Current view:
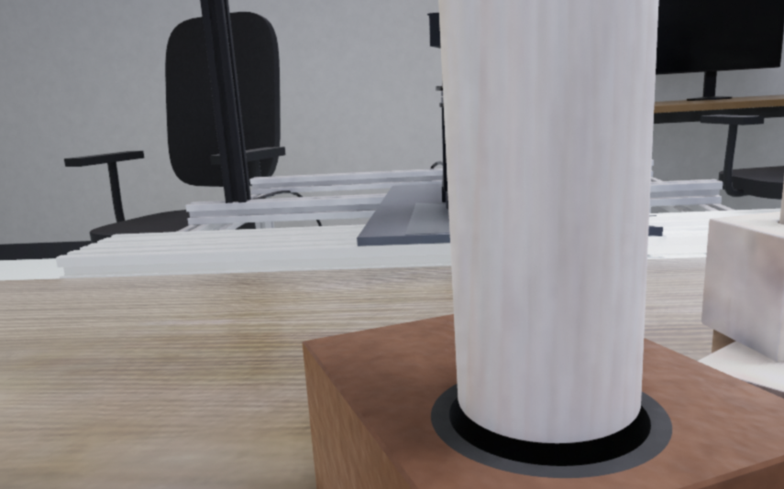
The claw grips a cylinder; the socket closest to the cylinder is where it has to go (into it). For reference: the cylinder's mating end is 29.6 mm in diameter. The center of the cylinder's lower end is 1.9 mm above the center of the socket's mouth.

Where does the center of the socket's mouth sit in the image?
(546, 413)
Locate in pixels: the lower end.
(546, 397)
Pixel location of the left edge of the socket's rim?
(450, 408)
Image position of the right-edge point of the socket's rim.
(650, 419)
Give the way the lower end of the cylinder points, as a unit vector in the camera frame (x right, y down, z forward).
[0.07, 0.95, 0.30]
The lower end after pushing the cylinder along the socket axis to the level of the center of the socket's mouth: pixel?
(546, 407)
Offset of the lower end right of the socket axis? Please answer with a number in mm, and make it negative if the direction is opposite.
0.0
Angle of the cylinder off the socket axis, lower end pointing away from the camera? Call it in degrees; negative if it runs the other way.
+2
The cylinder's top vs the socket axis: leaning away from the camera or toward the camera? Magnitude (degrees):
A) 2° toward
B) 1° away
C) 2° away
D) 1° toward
A
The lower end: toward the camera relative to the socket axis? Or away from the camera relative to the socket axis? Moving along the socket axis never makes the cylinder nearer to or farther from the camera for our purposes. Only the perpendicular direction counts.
away
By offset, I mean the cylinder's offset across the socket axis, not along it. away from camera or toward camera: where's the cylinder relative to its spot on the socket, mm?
away from camera, 2.1 mm
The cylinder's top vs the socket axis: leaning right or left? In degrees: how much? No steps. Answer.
0°
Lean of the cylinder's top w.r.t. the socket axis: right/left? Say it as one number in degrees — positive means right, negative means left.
0
